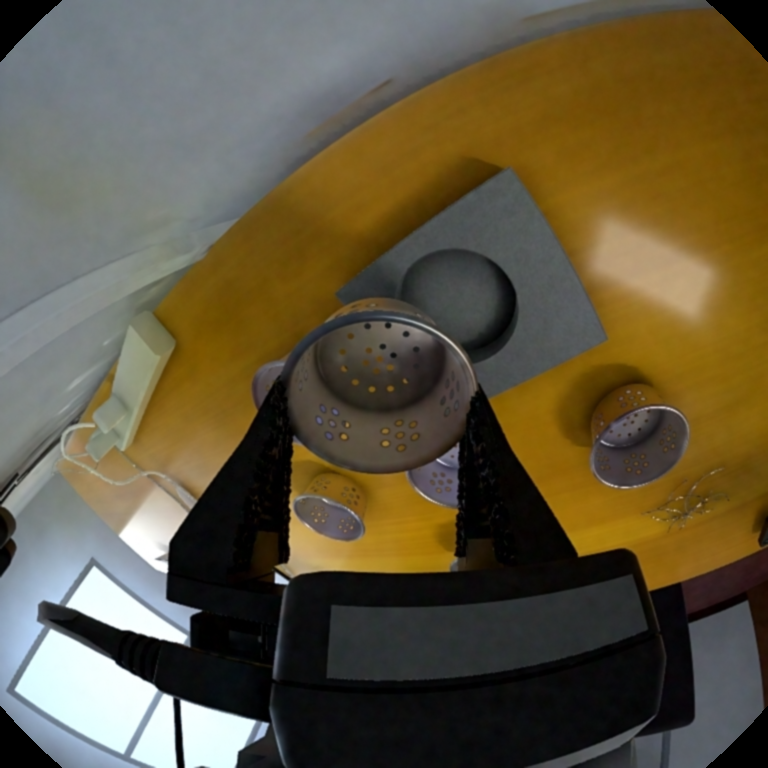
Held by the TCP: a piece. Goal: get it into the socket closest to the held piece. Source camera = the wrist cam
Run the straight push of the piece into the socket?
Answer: Not yet. Tilt the piece's rear end 14 degrees left and 5 degrees away from the camera, pivoting on its leading end. Shift the piece 24.3 mm right and 22.4 mm towards the camera. Then push it straight in.
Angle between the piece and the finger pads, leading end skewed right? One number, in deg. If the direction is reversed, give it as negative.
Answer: 0
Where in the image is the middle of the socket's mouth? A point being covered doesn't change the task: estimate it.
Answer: [455, 310]
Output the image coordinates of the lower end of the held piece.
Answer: [379, 358]
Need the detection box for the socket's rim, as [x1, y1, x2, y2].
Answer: [394, 248, 518, 365]
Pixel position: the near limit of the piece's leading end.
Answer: [400, 299]
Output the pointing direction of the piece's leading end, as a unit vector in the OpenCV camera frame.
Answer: [0.00, -0.56, 0.83]
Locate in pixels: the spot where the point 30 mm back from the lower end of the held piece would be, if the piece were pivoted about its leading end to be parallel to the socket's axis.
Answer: [358, 396]
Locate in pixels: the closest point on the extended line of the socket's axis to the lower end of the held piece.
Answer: [448, 339]
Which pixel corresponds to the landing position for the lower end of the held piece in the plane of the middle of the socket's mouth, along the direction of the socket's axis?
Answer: [397, 328]
